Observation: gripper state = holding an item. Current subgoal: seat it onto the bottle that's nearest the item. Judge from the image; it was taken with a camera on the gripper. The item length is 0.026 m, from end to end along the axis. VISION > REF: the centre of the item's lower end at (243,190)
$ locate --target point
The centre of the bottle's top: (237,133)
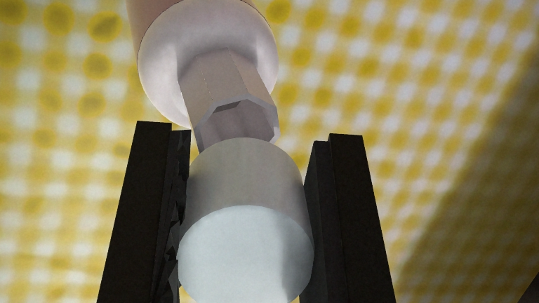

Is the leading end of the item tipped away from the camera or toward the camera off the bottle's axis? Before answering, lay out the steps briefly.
Leading end at (243,190)
20 mm back along its center line: (244,245)
If it were straight, that would be at (268,254)
The difference has a component of 15.0 px toward the camera
At about 3.63 px/mm, that's 15.0 / 3.63 = 4.1 mm
Its rear end leans asin(4.1 / 20) = 12° that way, so its leading end points away from the camera
=> away

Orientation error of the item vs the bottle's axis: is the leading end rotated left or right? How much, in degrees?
right, 10°

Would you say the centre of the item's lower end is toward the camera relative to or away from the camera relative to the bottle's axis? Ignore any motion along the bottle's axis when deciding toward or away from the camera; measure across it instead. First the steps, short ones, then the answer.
Leading end at (243,190), bottle at (237,133)
Gap along the axis ≈ 12.4 mm
Pushed straight on, it lands at (230,156)
Its miss has a component of 19.0 px away from the camera
Scale that way ≈ 3.48 px/mm
Offset = 19.0 / 3.48 = 5.5 mm
=> away
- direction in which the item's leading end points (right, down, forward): [-0.05, -0.47, 0.88]
